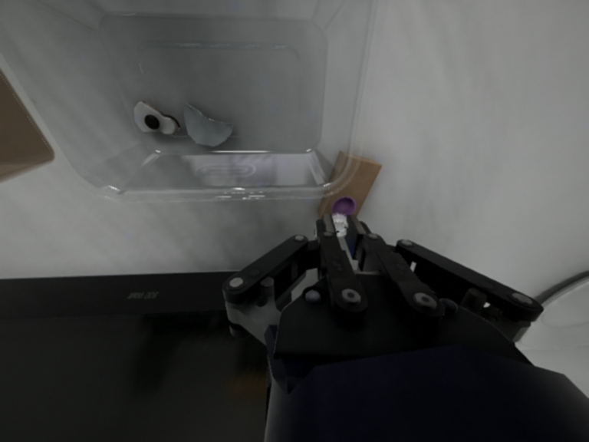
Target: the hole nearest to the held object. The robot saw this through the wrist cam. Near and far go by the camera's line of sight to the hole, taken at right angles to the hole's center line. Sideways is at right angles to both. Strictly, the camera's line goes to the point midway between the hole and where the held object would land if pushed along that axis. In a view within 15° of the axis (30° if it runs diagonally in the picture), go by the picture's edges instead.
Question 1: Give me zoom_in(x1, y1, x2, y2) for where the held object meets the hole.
zoom_in(280, 140, 380, 240)
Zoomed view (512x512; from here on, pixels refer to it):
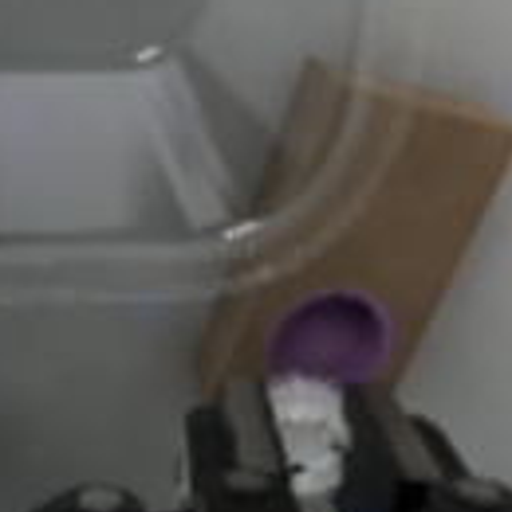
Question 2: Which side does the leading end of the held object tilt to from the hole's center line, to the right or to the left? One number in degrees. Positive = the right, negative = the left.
12.3
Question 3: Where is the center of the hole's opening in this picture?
(326, 347)
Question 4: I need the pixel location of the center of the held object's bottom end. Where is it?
(299, 416)
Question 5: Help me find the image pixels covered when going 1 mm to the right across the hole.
5.6
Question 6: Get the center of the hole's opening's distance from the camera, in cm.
18.4 cm
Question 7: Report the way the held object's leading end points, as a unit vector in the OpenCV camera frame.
[0.14, -0.58, 0.80]
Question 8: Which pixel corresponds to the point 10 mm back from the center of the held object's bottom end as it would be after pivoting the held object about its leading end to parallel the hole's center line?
(315, 448)
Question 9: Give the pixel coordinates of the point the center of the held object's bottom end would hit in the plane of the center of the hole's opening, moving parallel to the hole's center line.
(277, 371)
